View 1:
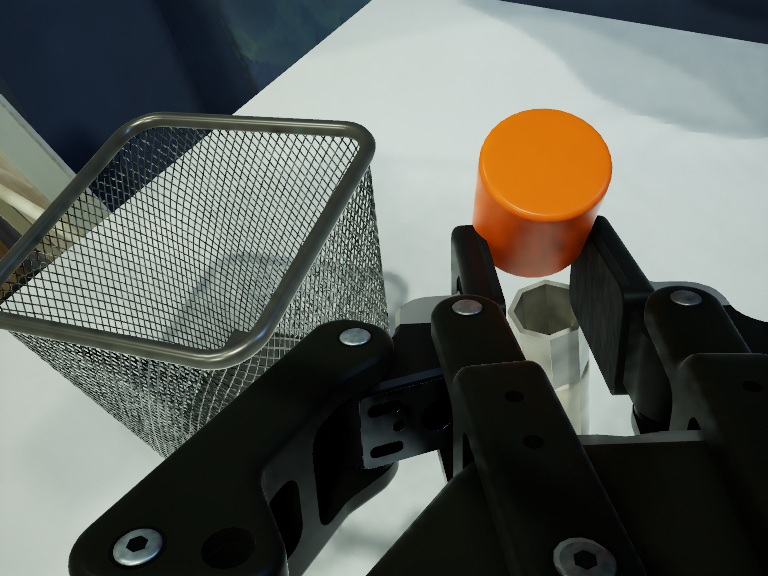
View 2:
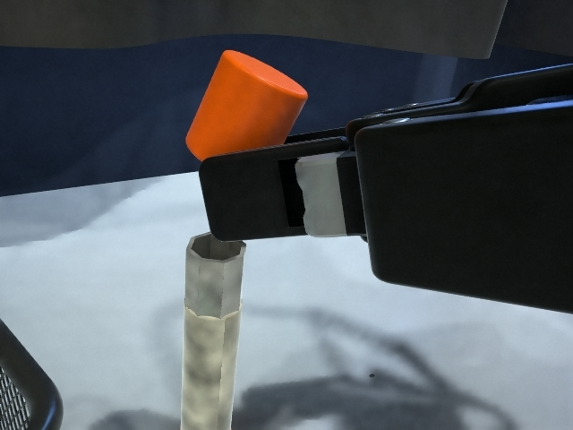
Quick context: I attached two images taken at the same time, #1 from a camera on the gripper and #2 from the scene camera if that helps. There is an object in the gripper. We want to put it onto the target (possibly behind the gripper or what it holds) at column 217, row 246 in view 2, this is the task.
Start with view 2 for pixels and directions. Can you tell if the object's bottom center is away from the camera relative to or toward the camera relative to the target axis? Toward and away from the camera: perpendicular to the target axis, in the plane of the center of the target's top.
Toward
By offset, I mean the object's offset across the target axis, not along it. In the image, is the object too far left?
No
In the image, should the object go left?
Yes
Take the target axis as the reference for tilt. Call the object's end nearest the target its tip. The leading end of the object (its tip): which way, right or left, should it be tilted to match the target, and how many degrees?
Right, 21.1°
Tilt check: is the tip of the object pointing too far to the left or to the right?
left
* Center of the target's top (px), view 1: (547,308)
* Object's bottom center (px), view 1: (528,227)
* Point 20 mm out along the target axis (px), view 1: (542,251)
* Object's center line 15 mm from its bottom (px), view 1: (537,192)
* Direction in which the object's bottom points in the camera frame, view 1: [0.05, 0.39, 0.92]
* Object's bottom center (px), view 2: (225,158)
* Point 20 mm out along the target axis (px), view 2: (219,188)
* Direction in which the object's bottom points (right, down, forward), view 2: [-0.46, 0.80, 0.38]
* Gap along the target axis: 30.7 mm
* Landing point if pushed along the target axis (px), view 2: (220,252)
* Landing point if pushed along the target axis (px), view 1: (538,318)
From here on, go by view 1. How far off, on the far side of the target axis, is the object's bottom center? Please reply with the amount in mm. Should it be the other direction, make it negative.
-2.8
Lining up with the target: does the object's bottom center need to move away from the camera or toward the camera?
Away
